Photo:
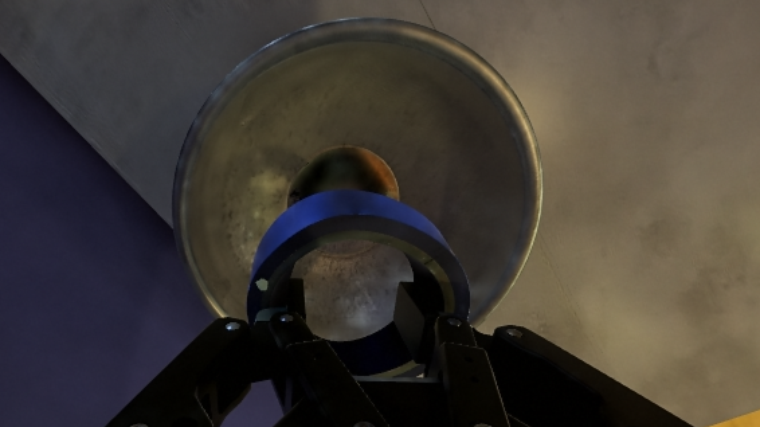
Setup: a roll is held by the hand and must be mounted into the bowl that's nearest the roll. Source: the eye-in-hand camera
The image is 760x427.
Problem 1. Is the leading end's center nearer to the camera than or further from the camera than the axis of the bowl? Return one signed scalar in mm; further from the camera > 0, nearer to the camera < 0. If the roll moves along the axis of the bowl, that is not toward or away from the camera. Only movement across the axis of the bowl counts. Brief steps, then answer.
Leading end at (349, 286), bowl at (347, 241)
Gap along the axis ≈ 33.6 mm
Pushed straight in, it lands at (345, 258)
Its miss has a component of 16.3 px further from the camera
Scale that way ≈ 1.63 px/mm
Offset = 16.3 / 1.63 = 10.0 mm
So: 10.0
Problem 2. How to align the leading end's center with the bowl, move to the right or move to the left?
Right
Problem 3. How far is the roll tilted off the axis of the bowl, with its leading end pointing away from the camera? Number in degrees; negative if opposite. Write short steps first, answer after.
Leading end at (349, 286)
20 mm back along its center line: (351, 311)
If it were straight, that would be at (351, 307)
The difference has a component of 3.3 px further from the camera
At about 1.92 px/mm, that's 3.3 / 1.92 = 1.7 mm
Its rear end leans asin(1.7 / 20) = 5° that way, so its leading end points nearer to the camera
So: -5
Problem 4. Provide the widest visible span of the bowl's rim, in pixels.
353
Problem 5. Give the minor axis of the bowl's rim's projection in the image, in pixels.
328
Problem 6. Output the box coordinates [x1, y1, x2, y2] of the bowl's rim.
[181, 35, 530, 370]
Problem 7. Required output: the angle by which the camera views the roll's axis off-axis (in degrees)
34
